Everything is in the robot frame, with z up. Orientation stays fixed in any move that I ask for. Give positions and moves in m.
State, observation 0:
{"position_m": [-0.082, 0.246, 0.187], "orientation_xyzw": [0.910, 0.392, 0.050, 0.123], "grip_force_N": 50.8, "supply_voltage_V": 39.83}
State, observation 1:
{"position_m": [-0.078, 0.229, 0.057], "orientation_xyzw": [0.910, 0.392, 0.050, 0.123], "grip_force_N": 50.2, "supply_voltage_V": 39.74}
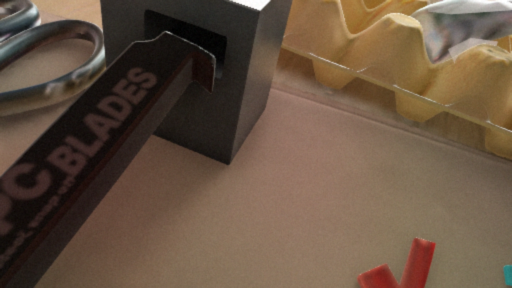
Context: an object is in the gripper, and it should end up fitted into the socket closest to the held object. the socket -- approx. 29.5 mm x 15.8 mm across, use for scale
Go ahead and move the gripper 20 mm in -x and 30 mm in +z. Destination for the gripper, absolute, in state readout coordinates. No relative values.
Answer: [-0.098, 0.229, 0.087]
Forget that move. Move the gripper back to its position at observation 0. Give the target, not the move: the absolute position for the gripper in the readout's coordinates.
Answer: [-0.082, 0.246, 0.187]
